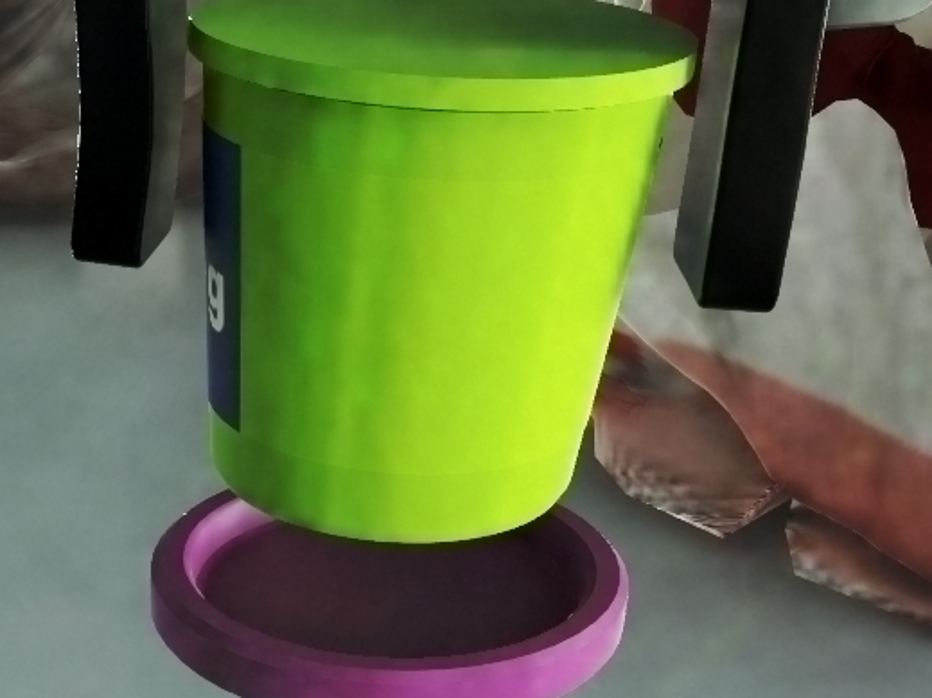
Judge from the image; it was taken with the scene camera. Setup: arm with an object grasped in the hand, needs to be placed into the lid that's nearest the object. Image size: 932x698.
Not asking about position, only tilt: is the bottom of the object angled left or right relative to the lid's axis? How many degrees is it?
left, 1.8 degrees

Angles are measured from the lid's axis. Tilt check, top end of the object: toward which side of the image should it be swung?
Left
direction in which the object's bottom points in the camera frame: [-0.03, 0.91, 0.42]
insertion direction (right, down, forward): [0.00, 0.91, 0.41]
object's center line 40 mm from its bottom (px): (418, 90)
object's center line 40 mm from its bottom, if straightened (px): (404, 89)
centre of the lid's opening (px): (387, 556)

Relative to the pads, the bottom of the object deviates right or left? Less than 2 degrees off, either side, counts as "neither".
neither

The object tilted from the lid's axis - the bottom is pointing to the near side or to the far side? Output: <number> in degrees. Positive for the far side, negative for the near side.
0.2
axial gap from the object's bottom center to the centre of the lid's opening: 10.6 mm
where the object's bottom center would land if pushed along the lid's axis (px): (385, 554)
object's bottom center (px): (388, 466)
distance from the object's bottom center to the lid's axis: 0.4 mm
